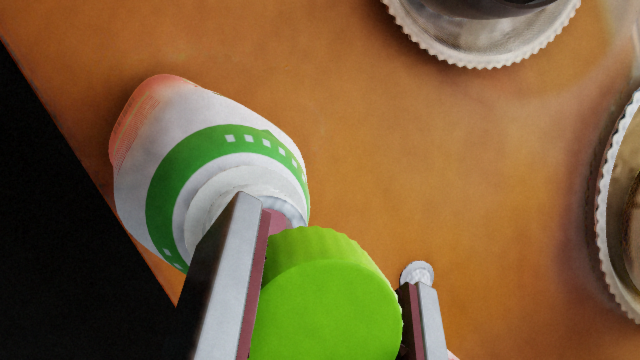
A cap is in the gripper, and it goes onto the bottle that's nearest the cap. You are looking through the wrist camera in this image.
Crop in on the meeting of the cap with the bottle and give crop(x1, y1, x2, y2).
crop(180, 70, 470, 360)
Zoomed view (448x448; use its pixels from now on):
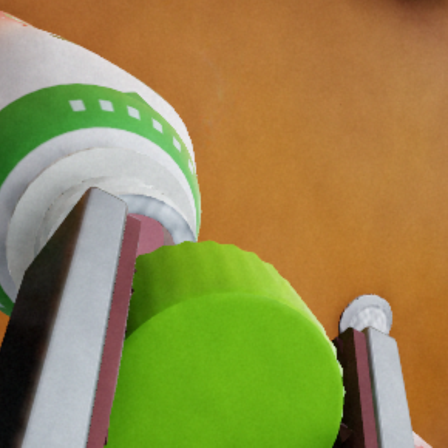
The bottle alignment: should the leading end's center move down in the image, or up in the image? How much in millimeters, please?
0.8 mm up
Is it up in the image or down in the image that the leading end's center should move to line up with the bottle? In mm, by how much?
0.8 mm up
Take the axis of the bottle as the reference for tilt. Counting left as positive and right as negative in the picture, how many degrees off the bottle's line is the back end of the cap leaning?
7°
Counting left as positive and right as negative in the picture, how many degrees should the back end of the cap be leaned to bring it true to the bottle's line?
-7°
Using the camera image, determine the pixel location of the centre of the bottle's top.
(126, 268)
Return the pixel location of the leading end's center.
(191, 355)
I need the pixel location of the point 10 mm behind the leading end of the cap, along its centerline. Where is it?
(208, 391)
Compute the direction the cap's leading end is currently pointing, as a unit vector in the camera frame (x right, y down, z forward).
[-0.23, -0.23, 0.95]
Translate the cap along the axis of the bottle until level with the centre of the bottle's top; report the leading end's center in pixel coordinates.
(125, 273)
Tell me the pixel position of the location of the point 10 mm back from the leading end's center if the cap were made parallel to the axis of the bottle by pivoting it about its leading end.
(218, 389)
